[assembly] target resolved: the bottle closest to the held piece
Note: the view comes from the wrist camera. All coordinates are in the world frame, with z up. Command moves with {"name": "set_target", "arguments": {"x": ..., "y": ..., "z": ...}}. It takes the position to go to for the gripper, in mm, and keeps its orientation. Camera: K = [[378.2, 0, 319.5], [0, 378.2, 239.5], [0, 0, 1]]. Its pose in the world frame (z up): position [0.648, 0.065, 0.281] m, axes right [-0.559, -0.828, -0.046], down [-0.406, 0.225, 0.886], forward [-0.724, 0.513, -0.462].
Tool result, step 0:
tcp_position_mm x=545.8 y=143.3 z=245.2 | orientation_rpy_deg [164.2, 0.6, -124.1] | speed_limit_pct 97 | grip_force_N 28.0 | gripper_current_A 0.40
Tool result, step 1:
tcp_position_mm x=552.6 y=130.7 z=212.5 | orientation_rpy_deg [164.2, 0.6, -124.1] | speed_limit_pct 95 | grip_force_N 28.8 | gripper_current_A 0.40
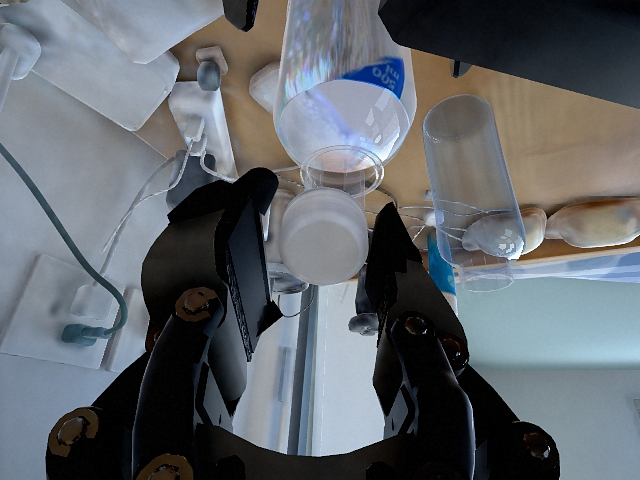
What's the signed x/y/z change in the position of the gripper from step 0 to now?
x=6.8 y=-12.6 z=-32.7
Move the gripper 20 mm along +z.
{"name": "set_target", "arguments": {"x": 552.6, "y": 130.7, "z": 232.5}}
